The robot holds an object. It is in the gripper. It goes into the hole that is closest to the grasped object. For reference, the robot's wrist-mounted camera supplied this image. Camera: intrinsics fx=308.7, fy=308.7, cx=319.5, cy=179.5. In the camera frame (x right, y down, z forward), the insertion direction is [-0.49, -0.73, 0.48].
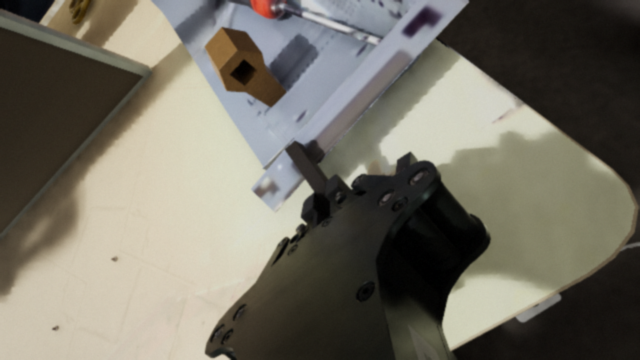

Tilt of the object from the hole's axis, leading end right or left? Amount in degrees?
Left, 1°
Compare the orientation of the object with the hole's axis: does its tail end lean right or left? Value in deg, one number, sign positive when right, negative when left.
1
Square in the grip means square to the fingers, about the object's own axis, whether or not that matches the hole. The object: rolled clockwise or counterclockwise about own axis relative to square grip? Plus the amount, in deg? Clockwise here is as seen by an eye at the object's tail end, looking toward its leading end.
Clockwise, 1°
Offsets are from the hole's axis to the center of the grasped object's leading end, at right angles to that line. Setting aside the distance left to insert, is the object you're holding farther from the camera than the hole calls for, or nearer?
Farther
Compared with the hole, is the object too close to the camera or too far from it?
Too far
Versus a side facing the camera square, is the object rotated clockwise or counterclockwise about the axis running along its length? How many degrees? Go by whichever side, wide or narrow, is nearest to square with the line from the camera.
Counterclockwise, 16°
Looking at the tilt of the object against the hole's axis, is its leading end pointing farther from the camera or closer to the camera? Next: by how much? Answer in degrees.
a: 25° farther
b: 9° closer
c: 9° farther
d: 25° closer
b
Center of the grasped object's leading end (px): (293, 146)
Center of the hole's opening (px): (244, 72)
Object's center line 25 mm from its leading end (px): (318, 182)
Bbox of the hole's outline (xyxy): [229, 59, 258, 85]
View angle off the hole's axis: 39°
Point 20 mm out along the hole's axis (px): (256, 91)
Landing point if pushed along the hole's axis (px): (247, 76)
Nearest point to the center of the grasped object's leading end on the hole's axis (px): (291, 143)
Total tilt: 9°
